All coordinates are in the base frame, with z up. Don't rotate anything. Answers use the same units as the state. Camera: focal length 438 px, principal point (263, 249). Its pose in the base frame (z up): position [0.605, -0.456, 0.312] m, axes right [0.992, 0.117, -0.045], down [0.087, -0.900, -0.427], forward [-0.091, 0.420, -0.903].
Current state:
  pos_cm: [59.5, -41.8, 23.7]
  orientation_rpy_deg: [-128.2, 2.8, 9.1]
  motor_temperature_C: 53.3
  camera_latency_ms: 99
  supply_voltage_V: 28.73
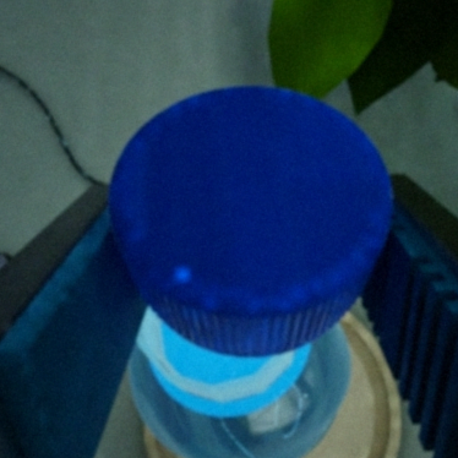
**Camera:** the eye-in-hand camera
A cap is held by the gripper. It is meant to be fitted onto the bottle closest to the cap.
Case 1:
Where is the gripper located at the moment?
[59.5, -41.8, 23.7]

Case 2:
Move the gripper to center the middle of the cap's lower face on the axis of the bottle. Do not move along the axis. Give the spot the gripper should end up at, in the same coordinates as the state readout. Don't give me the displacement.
[58.7, -42.4, 23.7]

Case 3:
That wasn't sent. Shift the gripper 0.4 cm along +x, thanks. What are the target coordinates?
[59.9, -41.8, 23.7]
